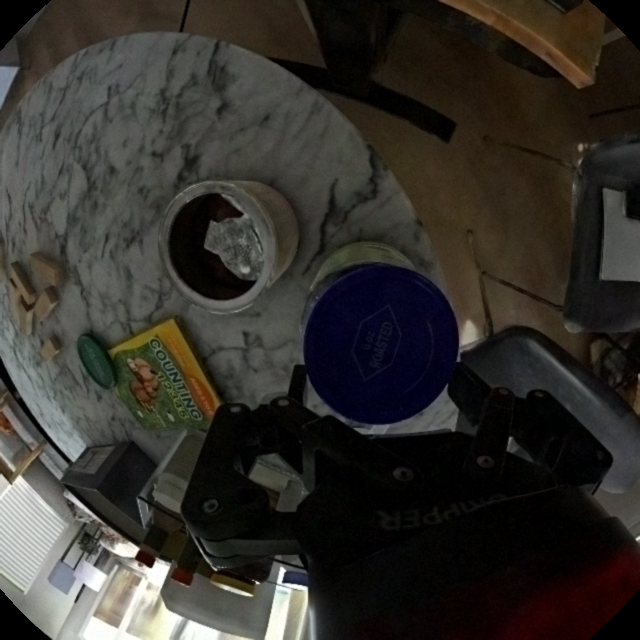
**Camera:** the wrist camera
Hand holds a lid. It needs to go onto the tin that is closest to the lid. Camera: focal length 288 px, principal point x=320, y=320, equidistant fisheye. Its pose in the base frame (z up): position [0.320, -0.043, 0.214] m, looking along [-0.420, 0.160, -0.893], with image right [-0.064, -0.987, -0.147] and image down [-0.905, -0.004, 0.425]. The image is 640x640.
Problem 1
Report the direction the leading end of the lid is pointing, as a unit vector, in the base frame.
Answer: [-0.35, 0.20, -0.92]
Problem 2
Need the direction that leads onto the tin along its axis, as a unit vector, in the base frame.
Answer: [0.00, 0.00, -1.00]
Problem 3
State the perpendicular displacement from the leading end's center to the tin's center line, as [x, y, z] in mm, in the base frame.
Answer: [0.1, 8.2, 0.0]
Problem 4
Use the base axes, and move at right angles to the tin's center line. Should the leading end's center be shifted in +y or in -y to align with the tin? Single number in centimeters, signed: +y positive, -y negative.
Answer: 0.82
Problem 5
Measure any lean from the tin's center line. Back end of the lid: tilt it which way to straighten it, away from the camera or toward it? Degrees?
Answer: Away from the camera, 20°
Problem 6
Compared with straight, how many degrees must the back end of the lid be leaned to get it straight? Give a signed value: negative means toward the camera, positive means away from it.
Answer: +20°
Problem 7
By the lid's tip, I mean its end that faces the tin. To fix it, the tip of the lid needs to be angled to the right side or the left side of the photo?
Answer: It needs to be angled to the right side.
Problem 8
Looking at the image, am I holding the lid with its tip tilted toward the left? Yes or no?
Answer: Yes
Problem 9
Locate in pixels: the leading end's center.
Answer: x=383, y=346
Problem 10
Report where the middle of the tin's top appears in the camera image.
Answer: x=368, y=331
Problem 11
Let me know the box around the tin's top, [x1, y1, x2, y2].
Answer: [298, 261, 438, 387]
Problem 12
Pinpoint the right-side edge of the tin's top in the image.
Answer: x=439, y=327
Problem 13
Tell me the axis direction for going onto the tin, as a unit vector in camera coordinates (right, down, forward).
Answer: [0.15, -0.42, 0.89]
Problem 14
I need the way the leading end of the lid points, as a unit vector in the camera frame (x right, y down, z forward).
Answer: [-0.04, -0.07, 1.00]
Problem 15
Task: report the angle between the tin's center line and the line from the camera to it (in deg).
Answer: 27
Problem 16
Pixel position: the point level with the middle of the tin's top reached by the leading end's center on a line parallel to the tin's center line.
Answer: x=382, y=331
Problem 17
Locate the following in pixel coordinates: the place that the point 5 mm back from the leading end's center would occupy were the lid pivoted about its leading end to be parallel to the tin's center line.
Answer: x=384, y=351
